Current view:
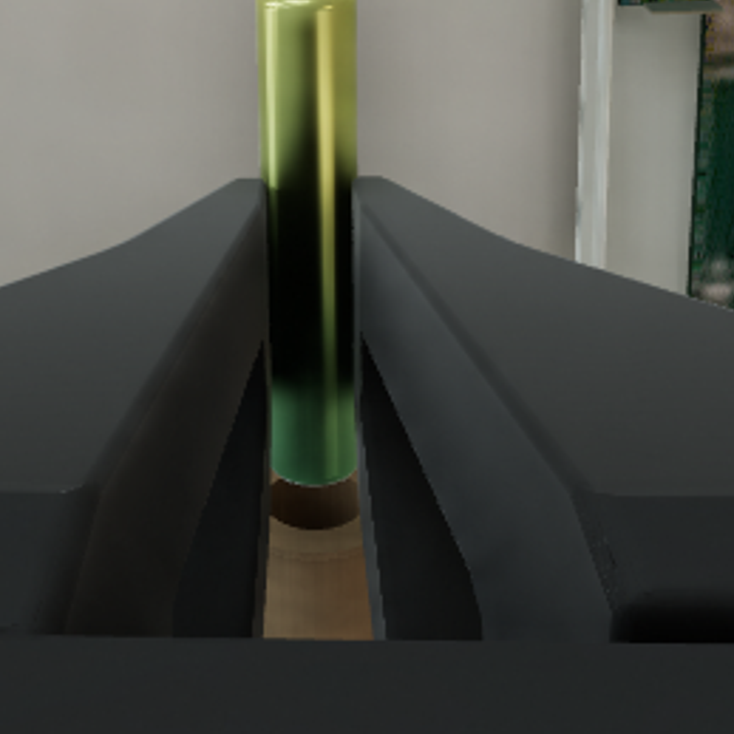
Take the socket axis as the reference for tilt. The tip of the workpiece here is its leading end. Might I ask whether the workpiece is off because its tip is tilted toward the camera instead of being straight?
Yes
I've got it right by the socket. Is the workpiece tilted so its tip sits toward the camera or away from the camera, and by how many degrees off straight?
Tip toward the camera, 2°
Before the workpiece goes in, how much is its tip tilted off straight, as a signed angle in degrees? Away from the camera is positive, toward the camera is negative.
-2°
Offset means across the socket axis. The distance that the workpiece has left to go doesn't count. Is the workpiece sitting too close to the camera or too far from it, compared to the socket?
Too close
